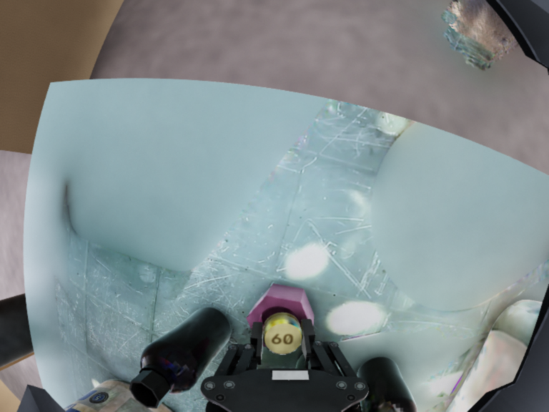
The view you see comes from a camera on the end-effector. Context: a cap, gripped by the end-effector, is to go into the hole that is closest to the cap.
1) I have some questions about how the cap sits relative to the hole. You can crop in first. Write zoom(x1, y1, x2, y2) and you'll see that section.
zoom(220, 280, 320, 380)
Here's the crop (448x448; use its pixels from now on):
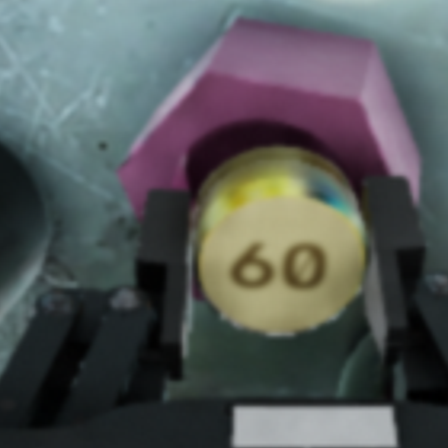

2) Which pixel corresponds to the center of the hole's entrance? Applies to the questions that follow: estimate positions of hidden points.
[262, 204]

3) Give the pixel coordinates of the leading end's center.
[276, 218]

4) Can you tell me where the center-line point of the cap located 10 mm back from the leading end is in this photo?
[278, 245]

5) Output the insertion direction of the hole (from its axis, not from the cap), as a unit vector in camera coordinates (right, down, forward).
[0.17, -0.02, 0.99]

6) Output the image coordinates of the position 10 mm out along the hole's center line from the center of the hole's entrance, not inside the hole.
[253, 229]

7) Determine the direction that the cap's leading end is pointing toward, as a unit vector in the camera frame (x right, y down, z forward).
[-0.01, -0.01, 1.00]

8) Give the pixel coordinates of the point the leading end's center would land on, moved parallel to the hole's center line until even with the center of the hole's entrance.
[280, 204]

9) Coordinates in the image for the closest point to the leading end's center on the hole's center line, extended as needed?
[257, 217]

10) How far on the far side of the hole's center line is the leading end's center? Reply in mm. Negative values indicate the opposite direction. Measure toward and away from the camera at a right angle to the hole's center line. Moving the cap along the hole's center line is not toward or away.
-1

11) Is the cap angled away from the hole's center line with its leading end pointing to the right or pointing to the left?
Left

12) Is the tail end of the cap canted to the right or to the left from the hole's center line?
Right

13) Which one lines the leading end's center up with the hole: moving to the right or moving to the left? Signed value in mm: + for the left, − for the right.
3

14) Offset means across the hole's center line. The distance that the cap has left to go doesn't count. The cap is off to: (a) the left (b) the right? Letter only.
b

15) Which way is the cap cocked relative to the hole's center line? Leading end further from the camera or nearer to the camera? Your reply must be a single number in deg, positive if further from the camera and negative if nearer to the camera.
3

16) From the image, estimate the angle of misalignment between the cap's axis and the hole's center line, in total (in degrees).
10

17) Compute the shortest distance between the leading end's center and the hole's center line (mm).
3
